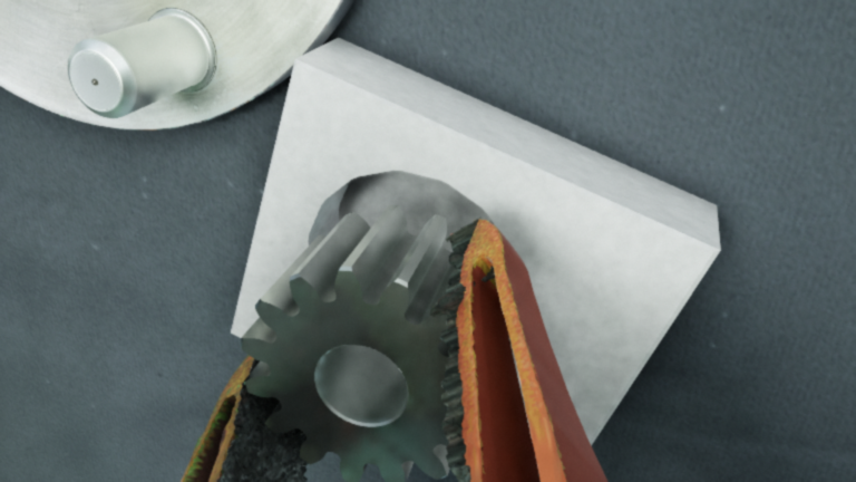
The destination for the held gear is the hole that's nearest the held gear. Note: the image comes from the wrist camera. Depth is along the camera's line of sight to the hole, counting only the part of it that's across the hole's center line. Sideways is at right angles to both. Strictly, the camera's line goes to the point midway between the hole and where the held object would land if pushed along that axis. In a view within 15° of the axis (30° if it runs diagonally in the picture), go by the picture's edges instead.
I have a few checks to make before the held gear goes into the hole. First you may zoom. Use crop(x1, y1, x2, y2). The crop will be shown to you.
crop(190, 32, 640, 482)
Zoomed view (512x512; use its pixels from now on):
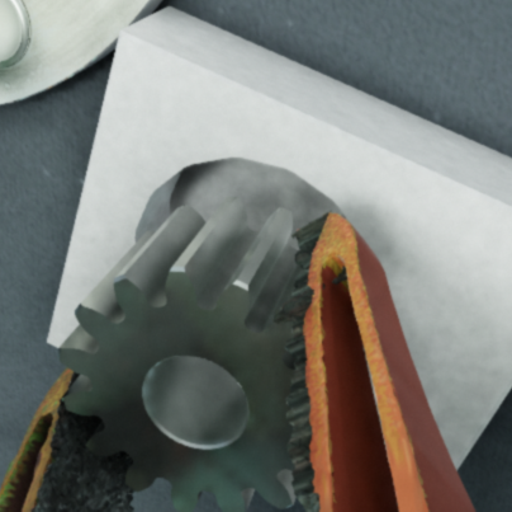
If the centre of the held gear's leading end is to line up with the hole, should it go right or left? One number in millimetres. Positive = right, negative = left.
-3.0
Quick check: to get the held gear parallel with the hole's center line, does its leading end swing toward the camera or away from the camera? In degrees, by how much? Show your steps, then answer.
Leading end at (244, 313)
20 mm back along its center line: (207, 381)
If it were straight, that would be at (199, 383)
The difference has a component of 6.1 px toward the camera
At about 5.09 px/mm, that's 6.1 / 5.09 = 1.2 mm
Its tail end leans asin(1.2 / 20) = 3° that way, so its leading end points away from the camera
Answer: Toward, 3°
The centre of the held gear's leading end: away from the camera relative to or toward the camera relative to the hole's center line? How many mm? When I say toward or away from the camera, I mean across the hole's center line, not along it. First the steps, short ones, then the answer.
Leading end at (244, 313), hole at (248, 275)
Gap along the axis ≈ 7.1 mm
Pushed straight in, it lands at (257, 292)
Its miss has a component of 9.8 px away from the camera
Scale that way ≈ 4.69 px/mm
Offset = 9.8 / 4.69 = 2.1 mm
Answer: Away, 2.1 mm
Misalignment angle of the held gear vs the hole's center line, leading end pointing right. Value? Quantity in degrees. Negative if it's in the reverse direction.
-2
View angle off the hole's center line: 35°
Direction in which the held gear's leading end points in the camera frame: [0.24, -0.41, 0.88]
